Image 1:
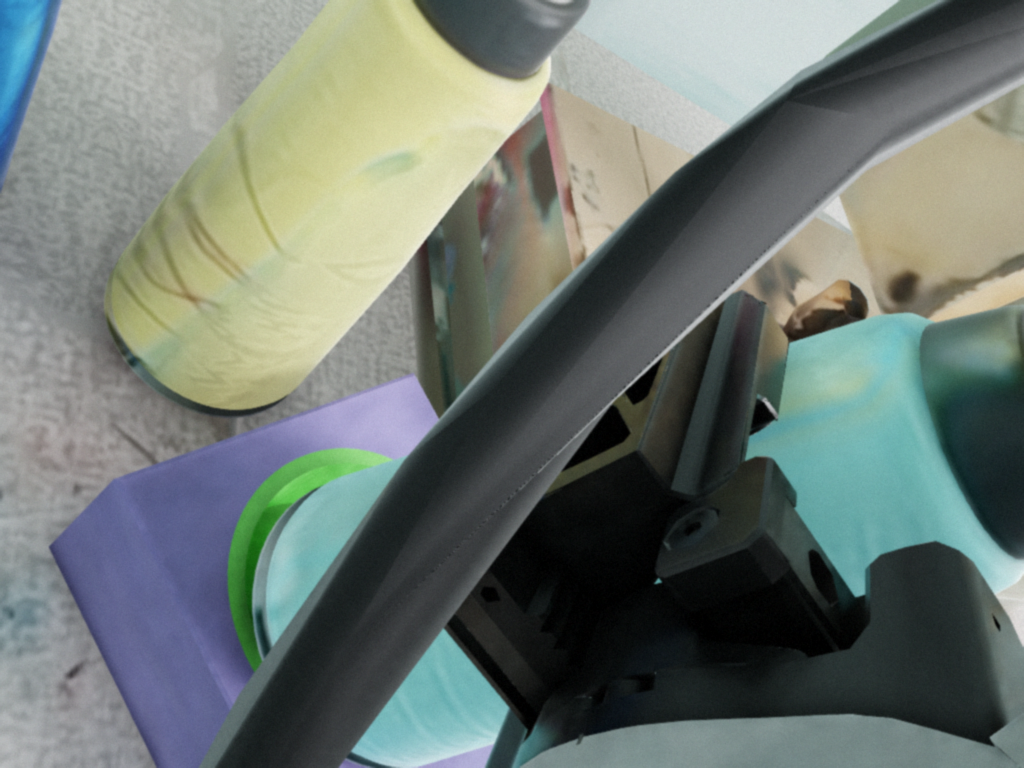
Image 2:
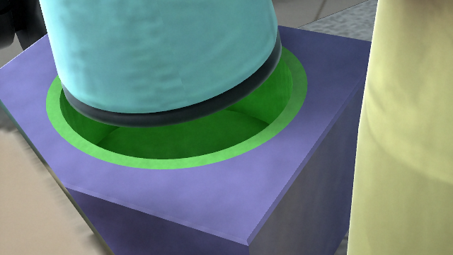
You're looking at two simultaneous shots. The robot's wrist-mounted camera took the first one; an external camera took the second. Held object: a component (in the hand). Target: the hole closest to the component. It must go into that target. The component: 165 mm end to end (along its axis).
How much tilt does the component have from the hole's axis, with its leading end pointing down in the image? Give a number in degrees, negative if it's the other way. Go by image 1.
-6
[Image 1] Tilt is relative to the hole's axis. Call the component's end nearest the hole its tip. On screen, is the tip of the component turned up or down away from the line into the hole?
up
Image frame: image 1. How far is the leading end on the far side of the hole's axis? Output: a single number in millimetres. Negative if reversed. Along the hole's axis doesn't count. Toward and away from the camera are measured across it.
-5.7
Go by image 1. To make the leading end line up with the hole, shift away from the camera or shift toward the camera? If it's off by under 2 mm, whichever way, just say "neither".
away
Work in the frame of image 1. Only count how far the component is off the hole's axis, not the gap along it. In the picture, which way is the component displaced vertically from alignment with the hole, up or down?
Down
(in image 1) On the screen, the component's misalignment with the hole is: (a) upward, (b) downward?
(b) downward
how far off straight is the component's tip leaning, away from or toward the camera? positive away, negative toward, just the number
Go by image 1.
-3°
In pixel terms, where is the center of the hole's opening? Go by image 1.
(376, 596)
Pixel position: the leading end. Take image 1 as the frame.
(376, 618)
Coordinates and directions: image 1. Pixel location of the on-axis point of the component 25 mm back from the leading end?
(439, 599)
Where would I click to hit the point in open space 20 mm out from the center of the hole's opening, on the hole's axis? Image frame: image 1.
(418, 574)
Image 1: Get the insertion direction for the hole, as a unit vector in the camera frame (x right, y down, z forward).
[-0.63, 0.43, 0.65]
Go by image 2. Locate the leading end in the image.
(169, 64)
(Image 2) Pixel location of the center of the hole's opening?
(173, 88)
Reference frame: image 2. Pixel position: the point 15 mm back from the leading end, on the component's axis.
(157, 23)
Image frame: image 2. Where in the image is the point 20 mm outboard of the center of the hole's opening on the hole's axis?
(164, 32)
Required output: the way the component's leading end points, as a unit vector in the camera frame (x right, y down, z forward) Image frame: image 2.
[0.21, 0.80, 0.56]
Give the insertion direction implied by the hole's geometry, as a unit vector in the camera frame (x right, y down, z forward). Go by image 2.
[0.10, 0.80, 0.59]
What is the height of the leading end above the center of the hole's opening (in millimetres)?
4.1
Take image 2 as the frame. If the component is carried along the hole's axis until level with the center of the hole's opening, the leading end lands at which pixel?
(171, 75)
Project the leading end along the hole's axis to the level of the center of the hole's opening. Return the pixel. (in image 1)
(367, 622)
